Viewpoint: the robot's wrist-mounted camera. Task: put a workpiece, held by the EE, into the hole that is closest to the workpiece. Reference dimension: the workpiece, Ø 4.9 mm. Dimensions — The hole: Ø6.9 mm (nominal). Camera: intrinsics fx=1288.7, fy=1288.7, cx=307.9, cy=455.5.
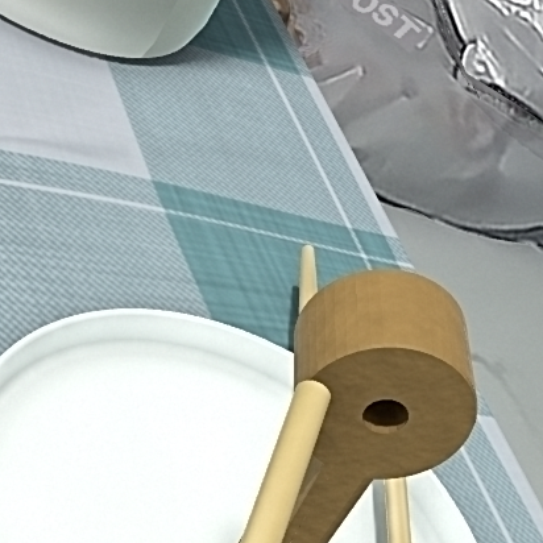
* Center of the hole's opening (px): x=385, y=416
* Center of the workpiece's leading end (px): x=314, y=389
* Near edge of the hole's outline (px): x=385, y=399
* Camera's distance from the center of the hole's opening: 19.3 cm
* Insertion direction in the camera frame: [0.00, -0.71, 0.71]
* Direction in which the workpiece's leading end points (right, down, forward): [0.27, -0.81, 0.52]
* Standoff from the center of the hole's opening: 9.0 mm
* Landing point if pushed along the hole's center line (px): x=313, y=346
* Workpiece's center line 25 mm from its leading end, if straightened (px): x=315, y=525
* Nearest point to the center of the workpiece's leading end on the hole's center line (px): x=388, y=459

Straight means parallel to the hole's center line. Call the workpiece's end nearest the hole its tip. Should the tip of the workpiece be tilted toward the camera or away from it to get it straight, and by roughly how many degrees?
Away from the camera, 11°

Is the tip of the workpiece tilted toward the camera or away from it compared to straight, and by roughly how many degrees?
Toward the camera, 11°

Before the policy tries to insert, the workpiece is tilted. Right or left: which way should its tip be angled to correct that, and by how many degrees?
Left, 17 degrees

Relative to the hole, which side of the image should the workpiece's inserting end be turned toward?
Left

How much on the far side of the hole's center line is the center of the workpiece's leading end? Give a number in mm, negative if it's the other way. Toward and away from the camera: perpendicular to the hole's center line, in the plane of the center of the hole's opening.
-14.2

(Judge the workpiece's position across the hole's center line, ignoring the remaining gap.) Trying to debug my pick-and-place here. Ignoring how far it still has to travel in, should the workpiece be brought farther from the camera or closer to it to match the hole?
Farther
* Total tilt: 20°
